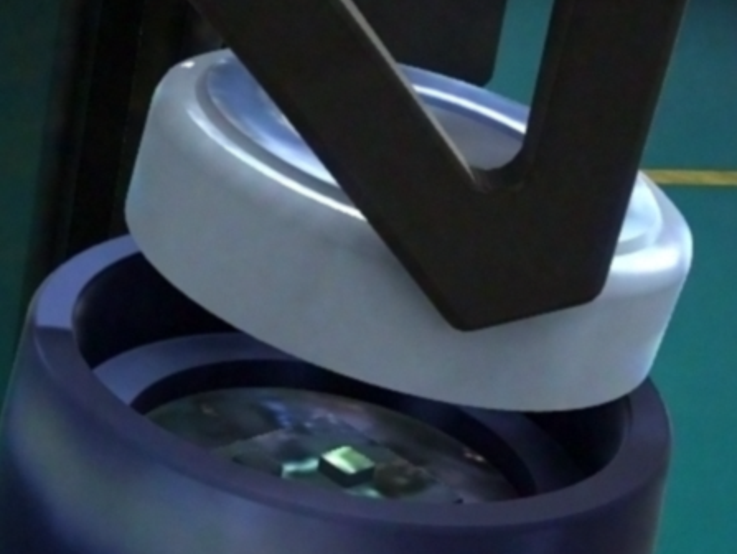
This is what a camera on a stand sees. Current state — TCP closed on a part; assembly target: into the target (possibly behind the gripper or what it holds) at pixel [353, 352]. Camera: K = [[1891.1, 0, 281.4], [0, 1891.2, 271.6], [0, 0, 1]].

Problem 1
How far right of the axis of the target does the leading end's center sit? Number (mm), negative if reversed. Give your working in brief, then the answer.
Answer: Leading end at (390, 269), target at (353, 352)
Gap along the axis ≈ 9.5 mm
Pushed straight in, it lands at (374, 345)
Its miss has a component of 18.4 px right
Scale that way ≈ 9.0 px/mm
Offset = 18.4 / 9.0 = 2.0 mm
Answer: +2.0

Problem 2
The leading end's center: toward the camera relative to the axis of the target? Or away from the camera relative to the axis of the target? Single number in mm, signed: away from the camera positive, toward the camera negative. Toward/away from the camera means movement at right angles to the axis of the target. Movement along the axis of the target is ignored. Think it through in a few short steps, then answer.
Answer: Leading end at (390, 269), target at (353, 352)
Gap along the axis ≈ 9.5 mm
Pushed straight in, it lands at (374, 345)
Its miss has a component of 11.5 px away from the camera
Scale that way ≈ 3.79 px/mm
Offset = 11.5 / 3.79 = 3.0 mm
Answer: +3.0

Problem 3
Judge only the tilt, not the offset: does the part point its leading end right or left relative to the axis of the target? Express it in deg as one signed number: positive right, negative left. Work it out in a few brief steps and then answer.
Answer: Leading end at (390, 269)
10 mm back along its center line: (417, 187)
If it were straight, that would be at (409, 185)
The difference has a component of 8.4 px right
At about 9.28 px/mm, that's 8.4 / 9.28 = 0.9 mm
Its upper end leans asin(0.9 / 10) = 5° that way, so its leading end points left
Answer: -5

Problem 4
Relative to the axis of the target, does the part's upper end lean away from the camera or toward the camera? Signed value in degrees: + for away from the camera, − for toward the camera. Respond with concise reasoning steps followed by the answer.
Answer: If it were straight, the part would be seen about 68° from end-on
It's seen about 68° from end-on
Its upper end leans 68 - 68 = 0°
Answer: 0
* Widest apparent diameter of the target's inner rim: 563 px
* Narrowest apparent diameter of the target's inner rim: 243 px
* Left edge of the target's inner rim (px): (79, 292)
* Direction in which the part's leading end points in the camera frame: [-0.26, 0.88, 0.38]
